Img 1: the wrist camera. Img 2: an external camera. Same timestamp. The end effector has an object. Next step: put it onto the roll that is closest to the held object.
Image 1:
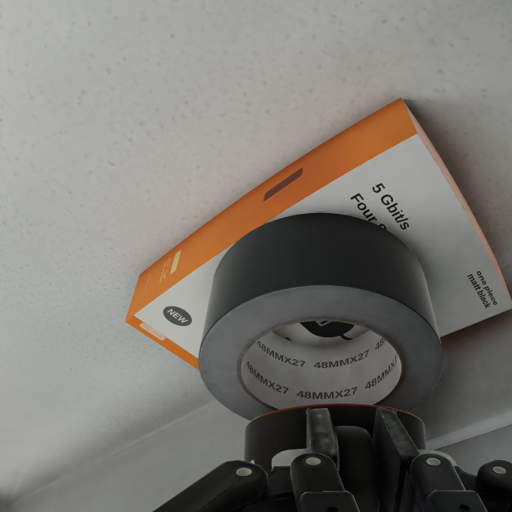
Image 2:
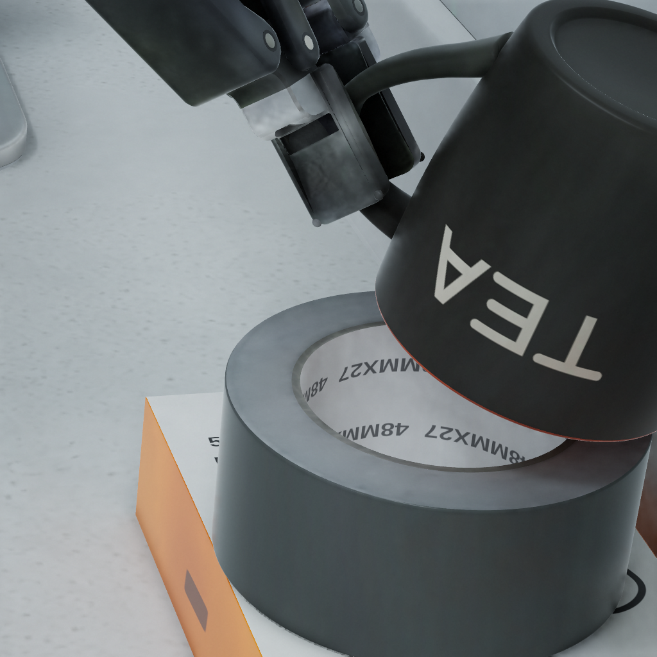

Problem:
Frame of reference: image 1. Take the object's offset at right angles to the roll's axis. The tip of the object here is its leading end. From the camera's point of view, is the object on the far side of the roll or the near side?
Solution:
The far side

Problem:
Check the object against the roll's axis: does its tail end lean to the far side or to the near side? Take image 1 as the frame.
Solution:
Far side

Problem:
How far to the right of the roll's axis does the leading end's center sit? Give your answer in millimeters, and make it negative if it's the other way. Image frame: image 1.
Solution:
+6.0
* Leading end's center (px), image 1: x=334, y=430
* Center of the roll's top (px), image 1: x=321, y=375
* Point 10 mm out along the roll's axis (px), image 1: x=321, y=392
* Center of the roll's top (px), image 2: x=439, y=391
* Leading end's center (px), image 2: x=527, y=338
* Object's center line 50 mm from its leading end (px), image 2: x=600, y=185
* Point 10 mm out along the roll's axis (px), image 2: x=444, y=359
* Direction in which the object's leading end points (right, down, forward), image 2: [-0.34, 0.79, 0.52]
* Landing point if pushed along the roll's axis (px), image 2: x=518, y=399
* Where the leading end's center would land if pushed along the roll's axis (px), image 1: x=334, y=398

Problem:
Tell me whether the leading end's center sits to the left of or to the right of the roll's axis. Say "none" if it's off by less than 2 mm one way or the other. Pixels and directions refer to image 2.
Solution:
Right

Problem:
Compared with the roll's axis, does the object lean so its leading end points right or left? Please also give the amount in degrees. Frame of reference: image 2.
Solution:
Left, 14°

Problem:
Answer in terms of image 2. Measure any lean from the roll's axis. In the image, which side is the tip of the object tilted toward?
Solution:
Left

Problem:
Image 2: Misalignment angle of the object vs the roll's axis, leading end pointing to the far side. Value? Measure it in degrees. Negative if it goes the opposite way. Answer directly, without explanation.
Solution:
+3

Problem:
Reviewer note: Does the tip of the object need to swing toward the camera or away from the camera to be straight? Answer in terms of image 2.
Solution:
The tip needs to swing 3° toward the camera.
